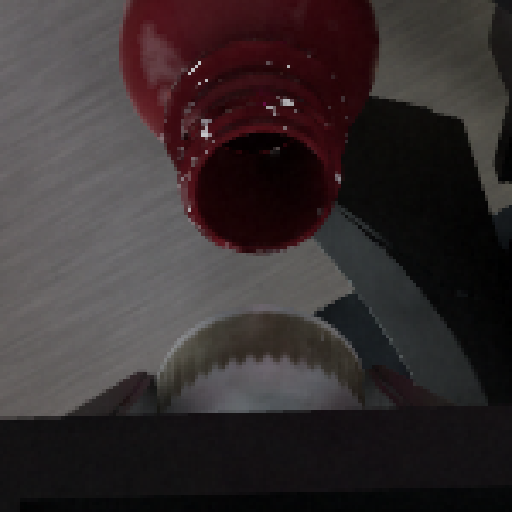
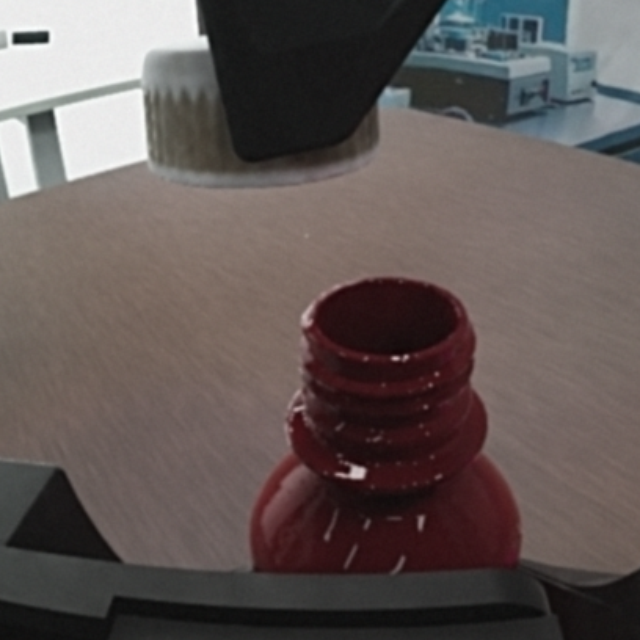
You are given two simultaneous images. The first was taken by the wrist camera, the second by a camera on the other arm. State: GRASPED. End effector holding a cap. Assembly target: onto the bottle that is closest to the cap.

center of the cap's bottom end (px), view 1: [260, 395]
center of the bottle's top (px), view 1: [262, 191]
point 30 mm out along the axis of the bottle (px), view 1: [273, 323]
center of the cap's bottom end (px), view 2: [263, 153]
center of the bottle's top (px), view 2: [387, 313]
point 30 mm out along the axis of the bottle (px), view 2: [384, 112]
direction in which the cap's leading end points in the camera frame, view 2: [0.02, 0.90, 0.43]
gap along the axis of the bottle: 25.4 mm
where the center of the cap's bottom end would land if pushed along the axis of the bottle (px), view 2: [279, 319]
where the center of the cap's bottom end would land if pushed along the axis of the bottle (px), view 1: [253, 276]
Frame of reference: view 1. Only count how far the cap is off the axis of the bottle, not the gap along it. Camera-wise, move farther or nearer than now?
Nearer
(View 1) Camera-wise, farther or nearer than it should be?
Farther
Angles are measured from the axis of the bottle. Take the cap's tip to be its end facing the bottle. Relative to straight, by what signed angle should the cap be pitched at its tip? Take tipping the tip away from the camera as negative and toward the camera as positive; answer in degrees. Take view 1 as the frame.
+2°
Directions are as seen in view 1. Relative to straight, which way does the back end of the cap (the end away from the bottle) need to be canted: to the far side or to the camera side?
Far side
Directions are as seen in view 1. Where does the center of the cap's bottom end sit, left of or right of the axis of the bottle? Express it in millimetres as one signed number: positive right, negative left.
-2.4
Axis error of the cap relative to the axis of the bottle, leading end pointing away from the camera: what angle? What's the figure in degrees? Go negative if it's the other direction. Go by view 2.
-1
